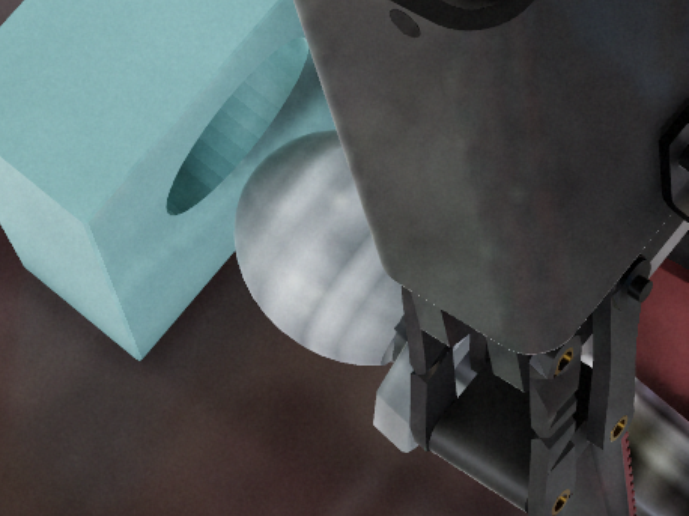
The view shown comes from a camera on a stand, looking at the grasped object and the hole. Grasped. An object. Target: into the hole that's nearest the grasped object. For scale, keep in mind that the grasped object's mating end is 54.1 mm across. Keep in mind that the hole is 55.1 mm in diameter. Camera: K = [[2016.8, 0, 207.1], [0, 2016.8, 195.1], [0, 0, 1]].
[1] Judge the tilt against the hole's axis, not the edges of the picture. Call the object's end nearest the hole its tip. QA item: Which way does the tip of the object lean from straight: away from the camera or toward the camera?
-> The tip leans 2° away from the camera.

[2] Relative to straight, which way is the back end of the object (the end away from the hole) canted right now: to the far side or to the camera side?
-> Camera side

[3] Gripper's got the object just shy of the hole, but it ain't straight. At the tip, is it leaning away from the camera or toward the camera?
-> Away

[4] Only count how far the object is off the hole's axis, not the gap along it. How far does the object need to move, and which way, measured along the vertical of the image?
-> 5 mm toward the top
